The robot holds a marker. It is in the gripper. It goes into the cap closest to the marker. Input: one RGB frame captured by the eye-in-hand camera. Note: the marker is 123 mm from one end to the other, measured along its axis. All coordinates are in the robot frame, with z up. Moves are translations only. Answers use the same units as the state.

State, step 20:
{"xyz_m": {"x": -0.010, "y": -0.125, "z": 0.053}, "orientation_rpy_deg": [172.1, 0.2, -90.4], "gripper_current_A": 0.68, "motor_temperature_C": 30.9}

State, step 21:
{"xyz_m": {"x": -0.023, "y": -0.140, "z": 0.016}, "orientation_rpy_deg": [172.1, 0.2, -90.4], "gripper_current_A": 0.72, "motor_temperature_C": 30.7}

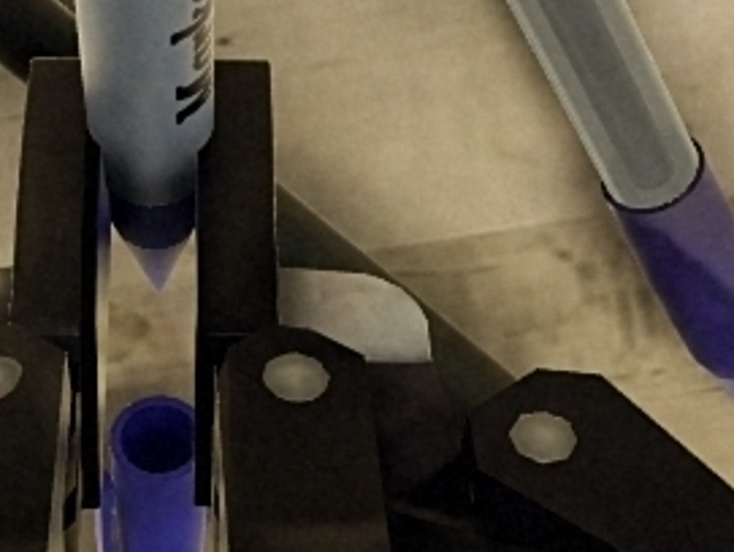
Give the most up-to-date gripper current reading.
0.72 A

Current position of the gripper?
{"x": -0.023, "y": -0.140, "z": 0.016}
